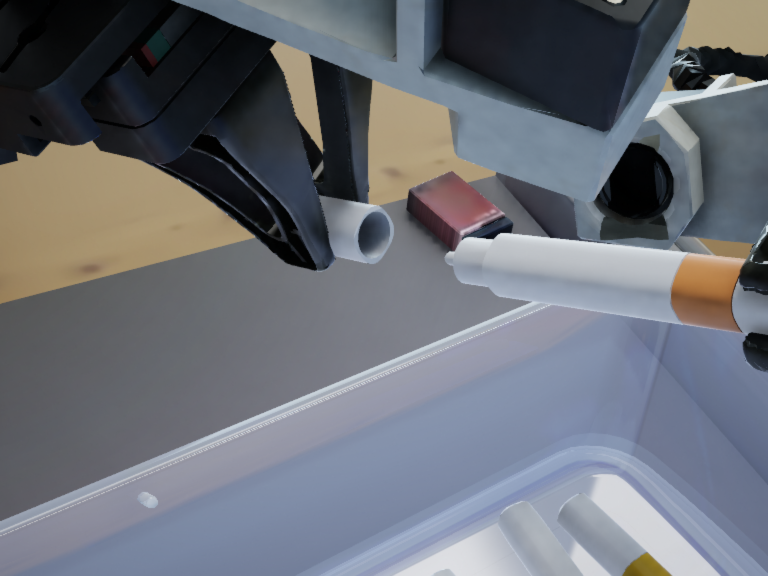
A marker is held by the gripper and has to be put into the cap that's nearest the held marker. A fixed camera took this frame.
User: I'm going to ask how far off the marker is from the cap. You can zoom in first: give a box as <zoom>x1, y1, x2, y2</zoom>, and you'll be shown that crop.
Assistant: <zoom>290, 80, 580, 370</zoom>
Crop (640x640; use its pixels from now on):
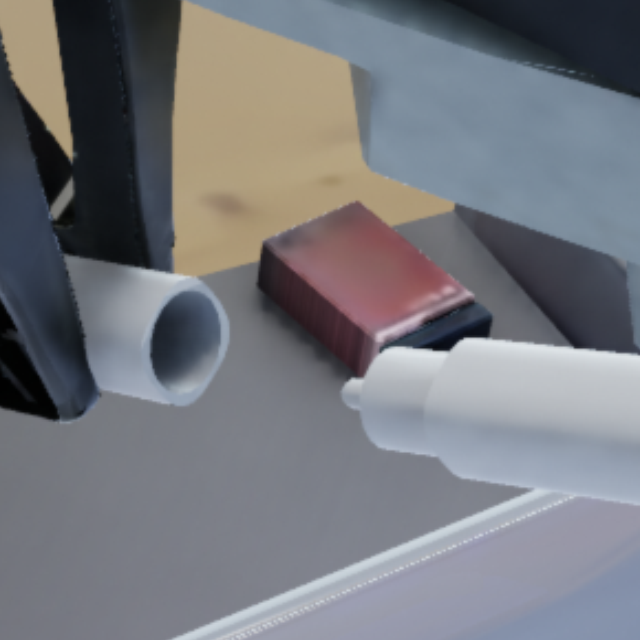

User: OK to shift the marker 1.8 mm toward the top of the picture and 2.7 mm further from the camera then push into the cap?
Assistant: Not yet. That move goes the wrong way. Tilt the marker's back end 3° toward the bottom of the picture, pivoting on its leading end. Move the marker 1.8 mm toward the top of the picture and 2.7 mm nearer to the camera. Then slide it straight in.
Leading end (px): x=344, y=392
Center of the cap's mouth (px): x=186, y=342
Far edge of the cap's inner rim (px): x=219, y=349
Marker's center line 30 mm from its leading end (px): x=589, y=424
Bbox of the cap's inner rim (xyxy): [150, 290, 220, 393]
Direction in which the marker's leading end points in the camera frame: [-0.73, -0.12, 0.67]
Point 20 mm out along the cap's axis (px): x=332, y=371
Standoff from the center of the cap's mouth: 20.0 mm
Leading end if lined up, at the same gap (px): x=332, y=371
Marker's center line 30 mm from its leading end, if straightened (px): x=591, y=443
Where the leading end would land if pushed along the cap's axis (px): x=199, y=361
